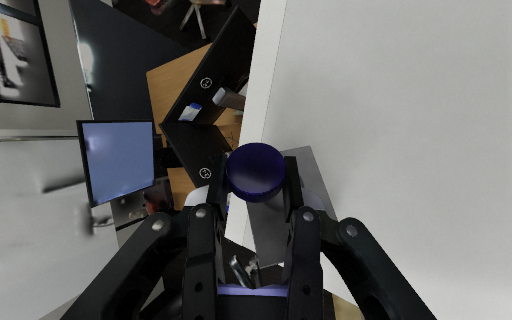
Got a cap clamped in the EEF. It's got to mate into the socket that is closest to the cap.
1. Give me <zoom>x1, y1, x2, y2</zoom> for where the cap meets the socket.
<zoom>140, 90, 330, 280</zoom>
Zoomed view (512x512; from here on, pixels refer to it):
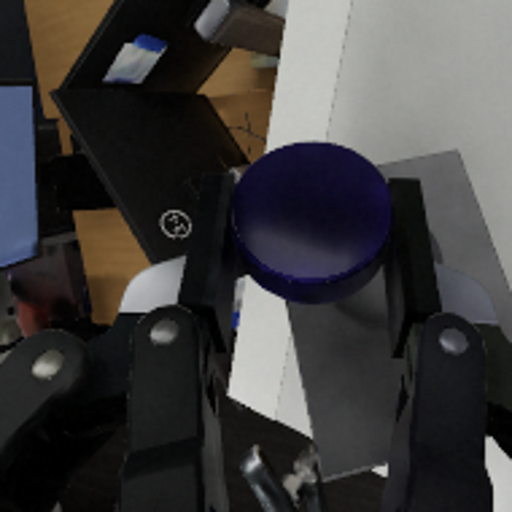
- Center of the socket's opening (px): (380, 262)
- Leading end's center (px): (311, 232)
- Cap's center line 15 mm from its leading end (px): (312, 205)
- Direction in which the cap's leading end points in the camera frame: [-0.01, 0.51, 0.86]
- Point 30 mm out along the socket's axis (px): (398, 238)
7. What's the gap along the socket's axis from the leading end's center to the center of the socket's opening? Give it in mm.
Unclear from this far: probably 29 to 47 mm. A closer look would help.
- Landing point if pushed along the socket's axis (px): (308, 259)
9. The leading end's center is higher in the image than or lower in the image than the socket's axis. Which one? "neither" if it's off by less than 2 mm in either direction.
neither
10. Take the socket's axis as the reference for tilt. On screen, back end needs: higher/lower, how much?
Lower, 9°
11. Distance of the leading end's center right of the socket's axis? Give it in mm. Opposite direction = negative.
-24.1
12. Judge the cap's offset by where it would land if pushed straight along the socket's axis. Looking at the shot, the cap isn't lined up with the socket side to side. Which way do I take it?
Right
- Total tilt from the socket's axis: 10°
